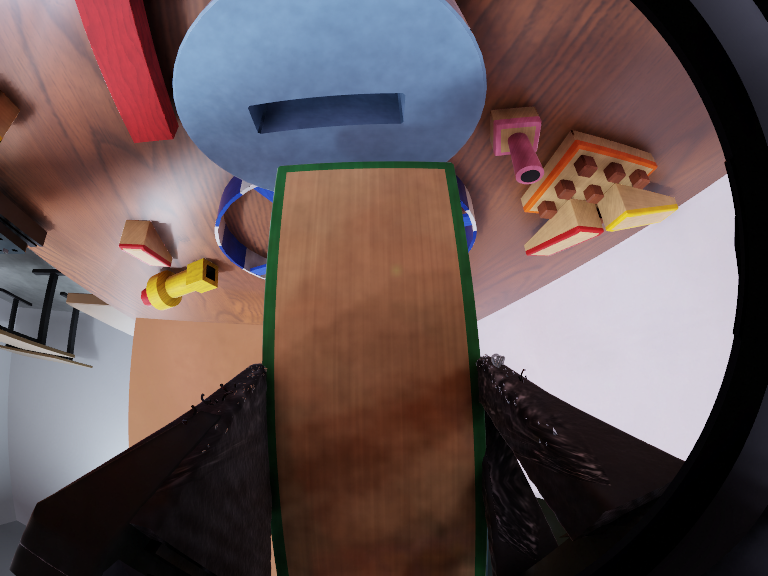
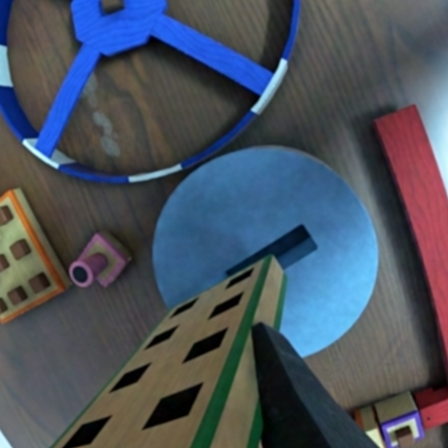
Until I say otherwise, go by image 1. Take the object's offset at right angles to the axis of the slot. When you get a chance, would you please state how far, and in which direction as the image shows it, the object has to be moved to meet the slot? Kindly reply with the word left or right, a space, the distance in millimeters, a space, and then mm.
left 16.3 mm
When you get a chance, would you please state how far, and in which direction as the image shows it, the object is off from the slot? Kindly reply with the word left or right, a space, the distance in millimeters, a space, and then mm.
right 16.3 mm
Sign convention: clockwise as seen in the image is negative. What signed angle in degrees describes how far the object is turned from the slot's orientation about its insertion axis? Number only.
-2
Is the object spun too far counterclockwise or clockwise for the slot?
Clockwise
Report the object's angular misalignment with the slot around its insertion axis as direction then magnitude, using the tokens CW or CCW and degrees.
CW 2
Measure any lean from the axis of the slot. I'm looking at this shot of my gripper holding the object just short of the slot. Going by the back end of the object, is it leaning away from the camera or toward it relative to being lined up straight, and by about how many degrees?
Away from the camera, 2°
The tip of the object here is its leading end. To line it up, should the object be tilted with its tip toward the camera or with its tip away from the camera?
Tilt it 2° with its tip away from the camera.
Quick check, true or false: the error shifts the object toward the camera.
False
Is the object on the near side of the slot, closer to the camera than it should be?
No
